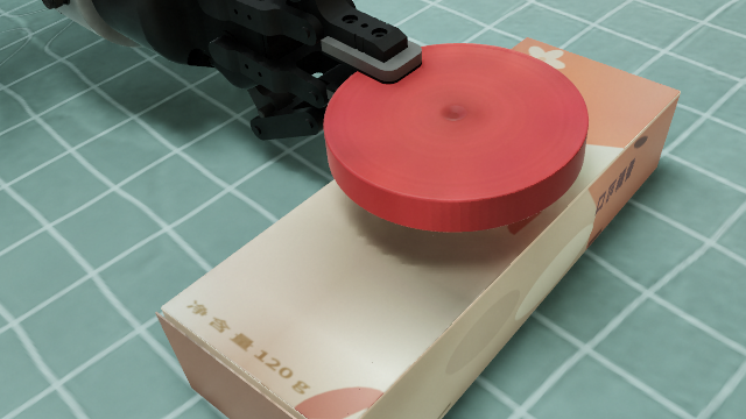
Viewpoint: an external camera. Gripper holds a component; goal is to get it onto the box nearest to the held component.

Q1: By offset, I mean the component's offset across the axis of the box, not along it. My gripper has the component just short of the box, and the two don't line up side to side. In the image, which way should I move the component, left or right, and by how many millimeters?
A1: Left, 2 mm
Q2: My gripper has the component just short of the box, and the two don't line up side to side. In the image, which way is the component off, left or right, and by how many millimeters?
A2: Right, 2 mm
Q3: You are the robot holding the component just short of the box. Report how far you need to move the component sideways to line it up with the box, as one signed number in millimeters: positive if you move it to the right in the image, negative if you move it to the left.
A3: -2 mm
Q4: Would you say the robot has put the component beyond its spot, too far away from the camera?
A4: Yes
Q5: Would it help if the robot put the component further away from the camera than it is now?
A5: No
